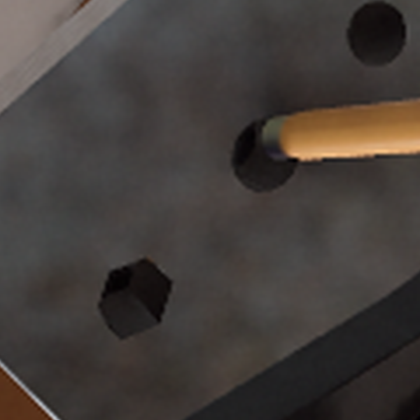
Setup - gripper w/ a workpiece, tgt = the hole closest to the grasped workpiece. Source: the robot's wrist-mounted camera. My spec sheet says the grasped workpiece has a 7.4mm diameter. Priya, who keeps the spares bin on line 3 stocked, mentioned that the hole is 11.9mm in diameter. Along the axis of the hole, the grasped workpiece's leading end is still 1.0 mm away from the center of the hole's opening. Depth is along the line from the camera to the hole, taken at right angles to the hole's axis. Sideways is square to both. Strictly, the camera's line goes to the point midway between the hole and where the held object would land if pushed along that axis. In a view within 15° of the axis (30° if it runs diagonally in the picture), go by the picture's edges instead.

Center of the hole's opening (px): (266, 154)
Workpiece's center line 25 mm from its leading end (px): (378, 128)
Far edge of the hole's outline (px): (297, 165)
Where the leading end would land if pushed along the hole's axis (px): (270, 137)
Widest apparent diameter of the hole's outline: 78 px
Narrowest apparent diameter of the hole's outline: 66 px
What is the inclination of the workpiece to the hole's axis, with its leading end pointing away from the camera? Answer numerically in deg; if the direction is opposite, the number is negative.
-19
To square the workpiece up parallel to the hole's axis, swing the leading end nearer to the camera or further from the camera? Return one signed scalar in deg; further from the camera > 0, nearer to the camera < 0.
19
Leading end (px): (271, 137)
